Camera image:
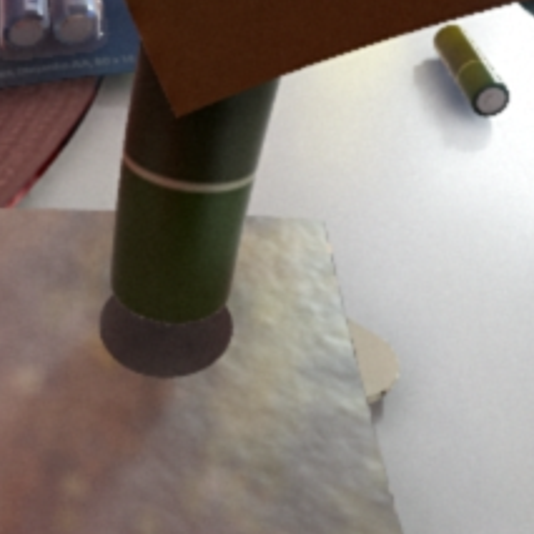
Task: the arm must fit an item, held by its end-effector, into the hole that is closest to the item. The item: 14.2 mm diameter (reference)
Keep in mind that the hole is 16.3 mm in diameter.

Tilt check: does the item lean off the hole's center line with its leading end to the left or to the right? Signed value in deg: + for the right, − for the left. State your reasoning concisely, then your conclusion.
Leading end at (168, 297)
20 mm back along its center line: (194, 138)
If it were straight, that would be at (180, 151)
The difference has a component of 12.5 px to the right
At about 9.95 px/mm, that's 12.5 / 9.95 = 1.3 mm
Its rear end leans asin(1.3 / 20) = 4° that way, so its leading end points to the left
Answer: -4
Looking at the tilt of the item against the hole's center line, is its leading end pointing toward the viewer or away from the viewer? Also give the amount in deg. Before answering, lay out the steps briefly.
Leading end at (168, 297)
20 mm back along its center line: (194, 138)
If it were straight, that would be at (180, 151)
The difference has a component of 16.9 px away from the viewer
At about 5.57 px/mm, that's 16.9 / 5.57 = 3.0 mm
Its rear end leans asin(3.0 / 20) = 9° that way, so its leading end points toward the viewer
Answer: 9 degrees toward
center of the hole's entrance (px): (166, 323)
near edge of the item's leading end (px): (167, 334)
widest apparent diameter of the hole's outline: 134 px
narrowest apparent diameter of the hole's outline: 102 px
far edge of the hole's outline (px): (168, 275)
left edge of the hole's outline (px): (99, 320)
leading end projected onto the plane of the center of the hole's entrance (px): (167, 319)
